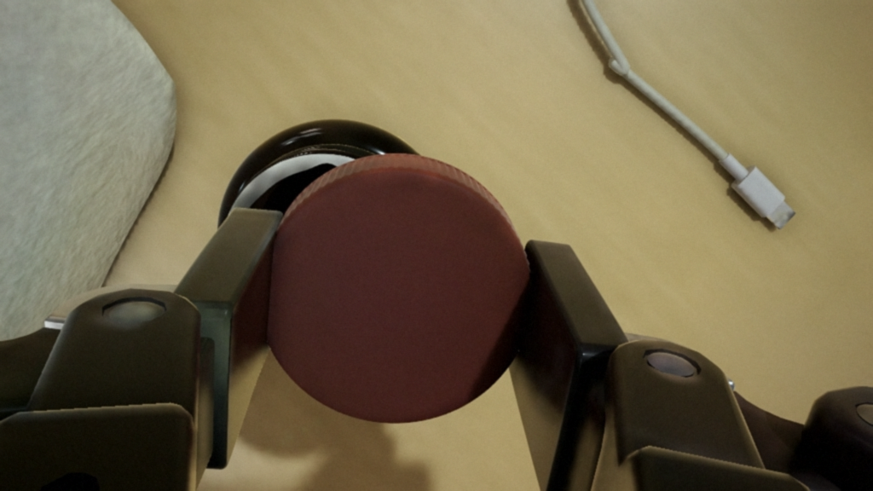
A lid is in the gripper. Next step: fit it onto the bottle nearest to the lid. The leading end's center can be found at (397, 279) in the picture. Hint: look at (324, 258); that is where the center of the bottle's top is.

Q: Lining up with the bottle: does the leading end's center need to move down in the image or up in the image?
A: up

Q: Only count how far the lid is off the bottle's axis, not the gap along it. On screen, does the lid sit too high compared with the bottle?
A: No

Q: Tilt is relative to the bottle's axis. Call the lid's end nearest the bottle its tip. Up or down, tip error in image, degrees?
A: Up 9.1°

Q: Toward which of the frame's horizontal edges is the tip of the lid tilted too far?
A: Toward the top edge
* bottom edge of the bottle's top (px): (326, 358)
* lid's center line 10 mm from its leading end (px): (396, 303)
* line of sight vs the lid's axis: 20.7°
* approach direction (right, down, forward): [-0.05, -0.15, 0.99]
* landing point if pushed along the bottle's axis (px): (397, 271)
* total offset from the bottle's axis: 0.013 m
